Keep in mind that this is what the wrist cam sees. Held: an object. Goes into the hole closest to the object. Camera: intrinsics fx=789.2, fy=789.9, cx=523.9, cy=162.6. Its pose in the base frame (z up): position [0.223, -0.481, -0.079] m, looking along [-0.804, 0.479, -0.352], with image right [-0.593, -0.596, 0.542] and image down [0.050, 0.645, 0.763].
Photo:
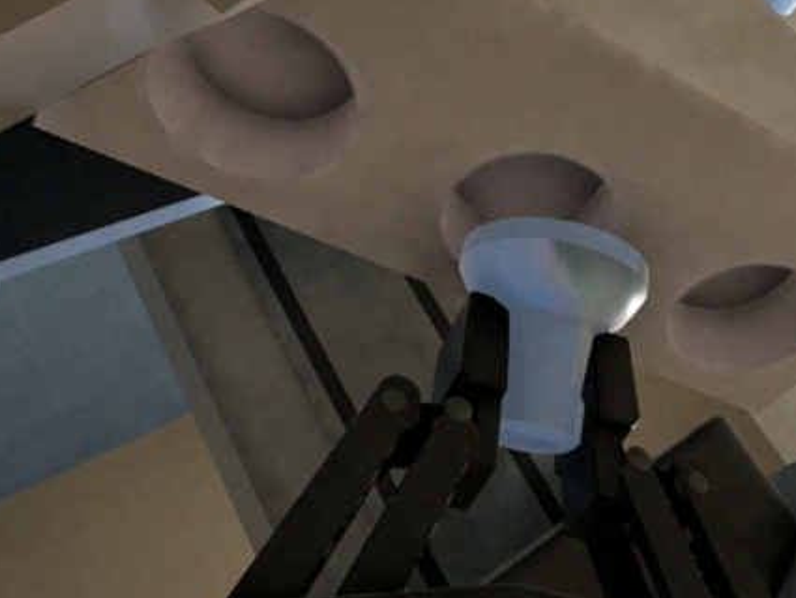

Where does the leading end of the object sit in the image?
[554, 263]
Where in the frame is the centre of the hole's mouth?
[529, 224]
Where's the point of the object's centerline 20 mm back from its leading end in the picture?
[538, 366]
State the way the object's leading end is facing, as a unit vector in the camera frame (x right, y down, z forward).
[0.16, -0.83, 0.53]
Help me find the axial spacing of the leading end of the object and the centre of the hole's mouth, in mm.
11 mm
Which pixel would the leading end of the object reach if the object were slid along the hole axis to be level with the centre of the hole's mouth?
[551, 223]
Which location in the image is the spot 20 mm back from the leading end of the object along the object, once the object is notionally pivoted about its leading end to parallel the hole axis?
[561, 347]
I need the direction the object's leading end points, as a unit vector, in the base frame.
[-0.56, -0.38, -0.73]
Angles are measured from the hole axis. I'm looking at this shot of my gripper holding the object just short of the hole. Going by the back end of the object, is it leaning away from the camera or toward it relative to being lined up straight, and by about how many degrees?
Away from the camera, 19°
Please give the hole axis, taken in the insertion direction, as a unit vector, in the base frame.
[-0.65, 0.00, -0.76]
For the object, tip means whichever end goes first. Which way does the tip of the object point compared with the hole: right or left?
Right
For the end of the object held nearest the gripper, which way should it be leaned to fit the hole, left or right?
right
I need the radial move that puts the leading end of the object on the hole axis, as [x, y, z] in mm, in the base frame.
[2.6, 2.8, -2.3]
